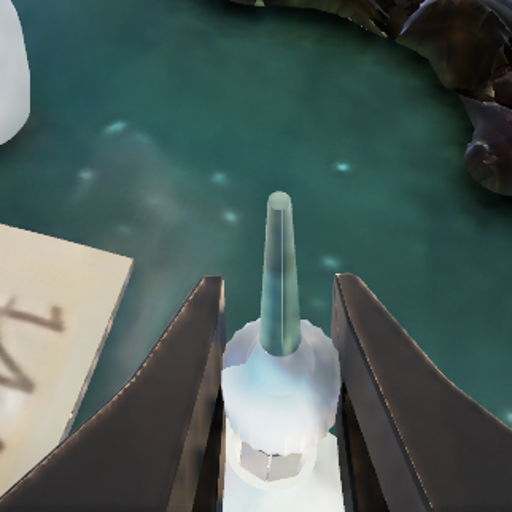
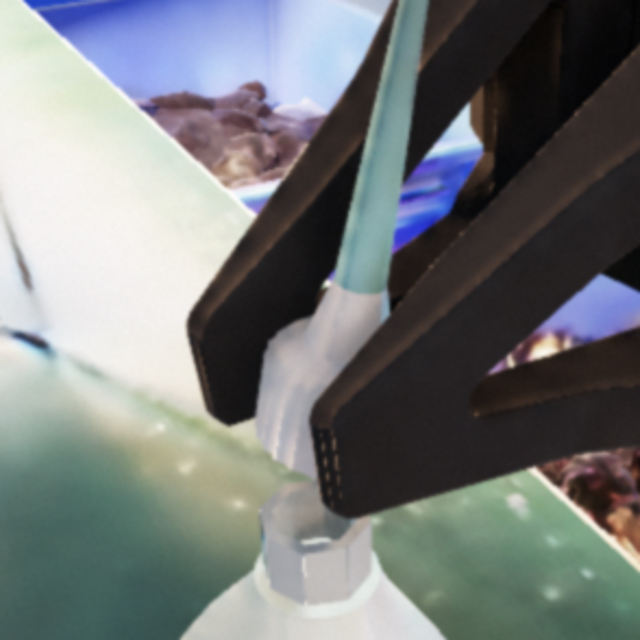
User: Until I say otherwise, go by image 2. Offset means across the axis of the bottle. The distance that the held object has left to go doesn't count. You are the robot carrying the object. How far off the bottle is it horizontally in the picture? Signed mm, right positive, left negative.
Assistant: +2.0 mm
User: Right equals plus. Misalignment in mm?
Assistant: 2.0 mm
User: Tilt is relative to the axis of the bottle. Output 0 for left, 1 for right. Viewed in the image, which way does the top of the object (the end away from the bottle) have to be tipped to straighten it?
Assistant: 0
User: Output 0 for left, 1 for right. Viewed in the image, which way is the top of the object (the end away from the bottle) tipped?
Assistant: 1
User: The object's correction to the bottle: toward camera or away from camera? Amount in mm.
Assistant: Toward camera, 1.4 mm.
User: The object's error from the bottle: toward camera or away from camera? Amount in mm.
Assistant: Away from camera, 1.4 mm.
